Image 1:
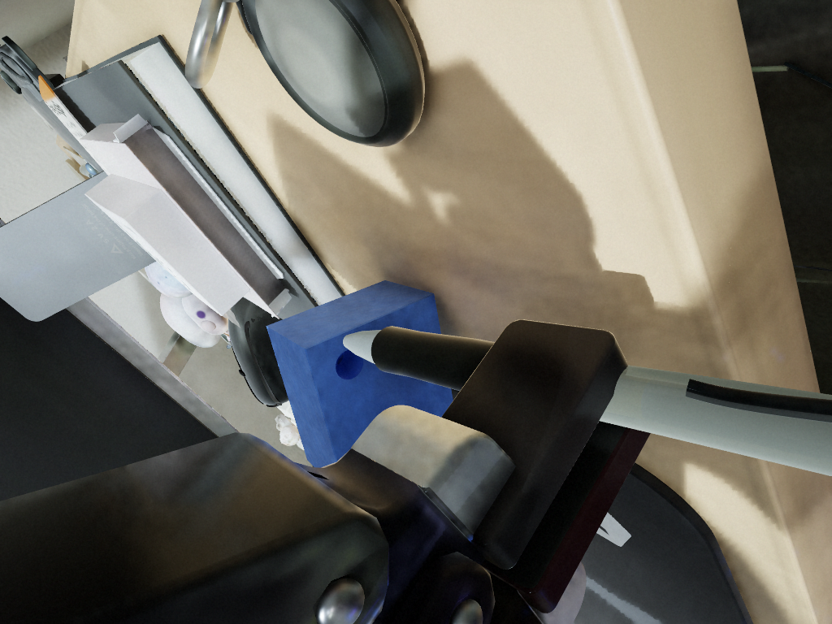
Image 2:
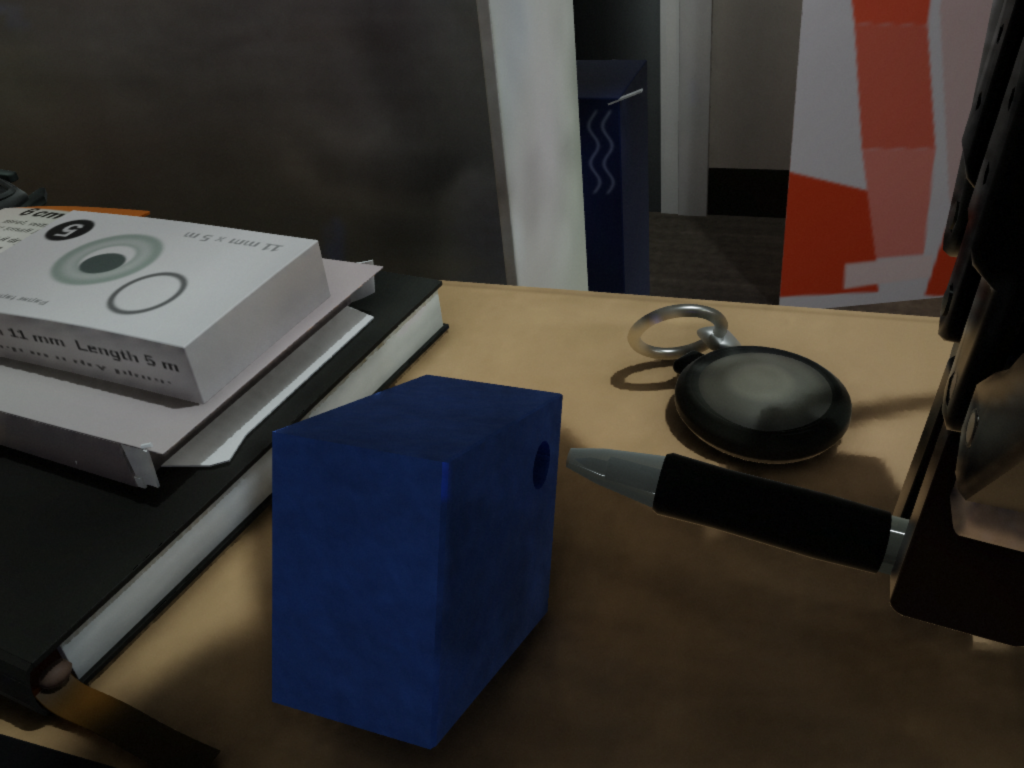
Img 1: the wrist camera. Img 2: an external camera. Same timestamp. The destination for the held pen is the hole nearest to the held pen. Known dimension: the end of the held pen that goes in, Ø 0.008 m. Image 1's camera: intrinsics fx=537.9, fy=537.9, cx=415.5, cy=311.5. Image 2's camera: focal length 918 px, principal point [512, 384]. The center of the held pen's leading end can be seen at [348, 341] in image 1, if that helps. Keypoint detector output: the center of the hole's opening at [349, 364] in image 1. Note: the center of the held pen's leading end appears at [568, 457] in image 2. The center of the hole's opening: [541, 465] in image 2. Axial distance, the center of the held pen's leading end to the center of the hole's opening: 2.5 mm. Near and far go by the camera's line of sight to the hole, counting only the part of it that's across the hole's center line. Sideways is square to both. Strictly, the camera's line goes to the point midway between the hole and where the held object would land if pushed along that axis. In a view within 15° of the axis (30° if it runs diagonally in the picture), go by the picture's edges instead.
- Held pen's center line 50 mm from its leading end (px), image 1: [491, 368]
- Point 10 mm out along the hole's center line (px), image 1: [368, 374]
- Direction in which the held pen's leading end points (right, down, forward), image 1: [-0.66, -0.07, 0.75]
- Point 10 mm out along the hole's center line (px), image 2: [595, 474]
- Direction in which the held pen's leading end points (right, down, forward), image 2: [-0.94, -0.24, 0.24]
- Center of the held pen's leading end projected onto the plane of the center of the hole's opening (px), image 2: [555, 455]
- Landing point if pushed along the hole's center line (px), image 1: [344, 339]
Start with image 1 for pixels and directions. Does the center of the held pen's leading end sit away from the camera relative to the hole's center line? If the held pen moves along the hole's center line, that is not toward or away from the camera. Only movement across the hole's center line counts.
No
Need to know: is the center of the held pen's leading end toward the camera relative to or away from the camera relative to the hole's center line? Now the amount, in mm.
Toward, 6 mm
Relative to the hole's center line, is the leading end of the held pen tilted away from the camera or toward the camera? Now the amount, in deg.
Toward, 1°
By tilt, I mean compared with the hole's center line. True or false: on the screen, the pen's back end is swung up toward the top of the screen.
True
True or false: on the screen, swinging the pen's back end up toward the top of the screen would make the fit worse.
True
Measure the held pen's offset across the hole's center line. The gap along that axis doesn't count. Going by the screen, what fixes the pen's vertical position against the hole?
Bring it lower
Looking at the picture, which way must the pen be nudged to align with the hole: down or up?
Down
